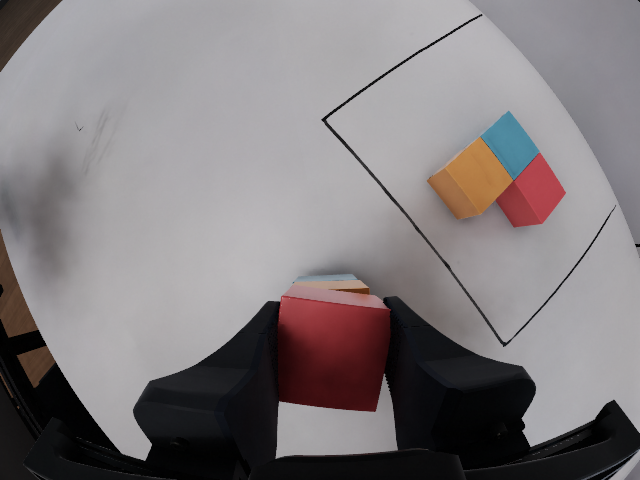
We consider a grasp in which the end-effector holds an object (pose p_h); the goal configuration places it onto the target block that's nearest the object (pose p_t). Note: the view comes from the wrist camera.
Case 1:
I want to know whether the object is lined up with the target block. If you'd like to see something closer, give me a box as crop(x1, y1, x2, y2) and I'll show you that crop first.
crop(240, 270, 400, 430)
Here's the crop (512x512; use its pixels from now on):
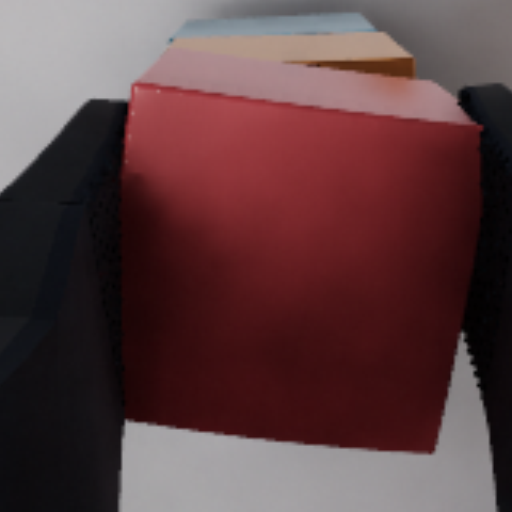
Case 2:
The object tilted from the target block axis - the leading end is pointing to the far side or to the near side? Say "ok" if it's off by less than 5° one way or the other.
ok
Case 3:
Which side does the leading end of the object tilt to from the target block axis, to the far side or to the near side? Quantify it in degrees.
Far side, 1°
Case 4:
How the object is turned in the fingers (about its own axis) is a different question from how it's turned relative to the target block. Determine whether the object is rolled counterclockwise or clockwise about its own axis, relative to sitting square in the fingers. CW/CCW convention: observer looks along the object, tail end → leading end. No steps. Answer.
Clockwise
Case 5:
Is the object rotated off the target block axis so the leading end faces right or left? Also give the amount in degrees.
0°
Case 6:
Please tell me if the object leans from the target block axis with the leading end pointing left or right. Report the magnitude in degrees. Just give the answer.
0°
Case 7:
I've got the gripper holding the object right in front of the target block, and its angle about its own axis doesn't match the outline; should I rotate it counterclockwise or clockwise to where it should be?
Rotate it 10° counterclockwise.
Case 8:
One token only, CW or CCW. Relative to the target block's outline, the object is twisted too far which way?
CW
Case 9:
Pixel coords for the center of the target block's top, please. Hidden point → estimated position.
(285, 191)
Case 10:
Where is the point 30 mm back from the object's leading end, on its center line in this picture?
(288, 257)
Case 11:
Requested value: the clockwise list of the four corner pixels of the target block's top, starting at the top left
(147, 63), (416, 56), (417, 306), (159, 314)
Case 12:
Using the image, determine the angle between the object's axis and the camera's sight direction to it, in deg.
14°
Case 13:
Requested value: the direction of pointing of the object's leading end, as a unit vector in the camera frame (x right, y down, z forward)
[0.01, 0.05, 1.00]
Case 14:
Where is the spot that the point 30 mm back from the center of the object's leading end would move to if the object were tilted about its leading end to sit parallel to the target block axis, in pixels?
(287, 262)
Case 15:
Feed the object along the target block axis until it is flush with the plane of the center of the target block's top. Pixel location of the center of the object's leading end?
(284, 190)
